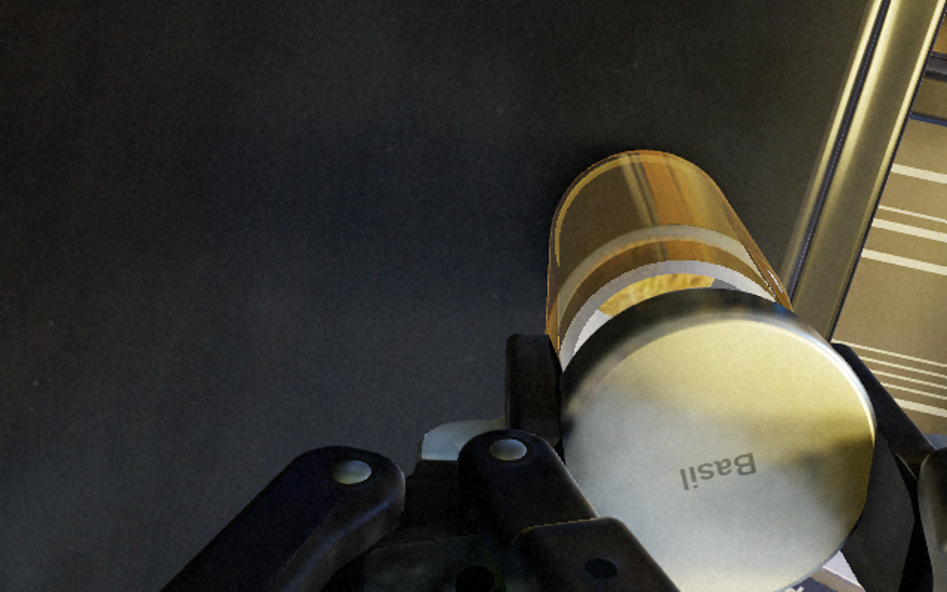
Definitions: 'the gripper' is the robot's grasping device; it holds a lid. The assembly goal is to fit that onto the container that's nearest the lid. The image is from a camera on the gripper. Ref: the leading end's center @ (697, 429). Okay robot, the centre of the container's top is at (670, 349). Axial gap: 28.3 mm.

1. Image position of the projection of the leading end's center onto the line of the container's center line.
(690, 420)

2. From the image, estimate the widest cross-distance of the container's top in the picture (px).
244 px

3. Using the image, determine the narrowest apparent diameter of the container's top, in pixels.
222 px

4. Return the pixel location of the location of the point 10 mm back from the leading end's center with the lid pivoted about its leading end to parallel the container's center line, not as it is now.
(706, 462)

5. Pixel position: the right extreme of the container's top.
(792, 317)

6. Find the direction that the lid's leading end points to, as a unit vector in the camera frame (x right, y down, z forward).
[0.00, -0.29, 0.96]

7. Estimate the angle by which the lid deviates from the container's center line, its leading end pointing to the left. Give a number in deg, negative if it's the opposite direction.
+5

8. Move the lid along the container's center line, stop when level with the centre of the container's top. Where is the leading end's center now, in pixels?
(676, 357)

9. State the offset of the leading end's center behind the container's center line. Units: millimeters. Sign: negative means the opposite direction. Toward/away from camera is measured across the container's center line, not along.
+2

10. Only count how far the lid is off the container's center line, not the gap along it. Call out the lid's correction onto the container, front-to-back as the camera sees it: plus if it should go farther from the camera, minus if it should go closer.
-2 mm

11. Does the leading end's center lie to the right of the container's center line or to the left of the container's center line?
Right

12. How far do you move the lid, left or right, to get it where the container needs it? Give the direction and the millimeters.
1 mm left
